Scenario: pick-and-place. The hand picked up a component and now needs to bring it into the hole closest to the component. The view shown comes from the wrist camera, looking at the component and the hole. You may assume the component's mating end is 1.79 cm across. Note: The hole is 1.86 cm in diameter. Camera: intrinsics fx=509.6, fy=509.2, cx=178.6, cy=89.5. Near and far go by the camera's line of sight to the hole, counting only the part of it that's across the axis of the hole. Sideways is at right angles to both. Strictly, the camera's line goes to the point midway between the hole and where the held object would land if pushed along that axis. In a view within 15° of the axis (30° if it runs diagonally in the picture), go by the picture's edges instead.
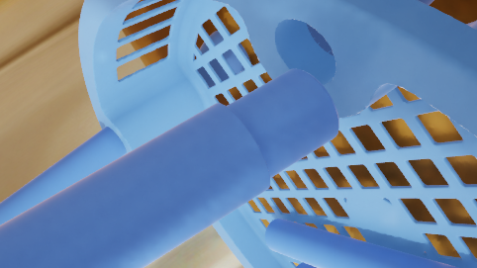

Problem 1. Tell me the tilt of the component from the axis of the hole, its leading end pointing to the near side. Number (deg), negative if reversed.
7
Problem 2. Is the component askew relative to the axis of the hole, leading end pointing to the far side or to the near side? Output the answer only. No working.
near side
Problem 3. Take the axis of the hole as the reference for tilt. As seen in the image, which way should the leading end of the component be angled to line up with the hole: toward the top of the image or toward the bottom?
top
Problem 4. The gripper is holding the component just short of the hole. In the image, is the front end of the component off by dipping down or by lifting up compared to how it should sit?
down
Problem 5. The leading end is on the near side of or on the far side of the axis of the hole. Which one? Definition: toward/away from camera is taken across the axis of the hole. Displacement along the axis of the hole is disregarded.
near side
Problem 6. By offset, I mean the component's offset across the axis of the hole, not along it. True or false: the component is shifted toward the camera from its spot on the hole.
True
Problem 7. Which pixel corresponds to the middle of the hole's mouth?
(303, 52)
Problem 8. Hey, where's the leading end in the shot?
(314, 102)
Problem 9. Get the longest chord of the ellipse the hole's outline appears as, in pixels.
77 px
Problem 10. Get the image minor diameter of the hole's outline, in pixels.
46 px
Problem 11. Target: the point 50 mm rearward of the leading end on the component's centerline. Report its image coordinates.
(117, 219)
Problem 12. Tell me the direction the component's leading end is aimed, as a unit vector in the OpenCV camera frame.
[0.85, -0.47, 0.24]
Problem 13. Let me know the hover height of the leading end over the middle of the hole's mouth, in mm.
11.0 mm
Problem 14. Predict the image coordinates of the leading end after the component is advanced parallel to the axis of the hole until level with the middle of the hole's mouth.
(344, 75)
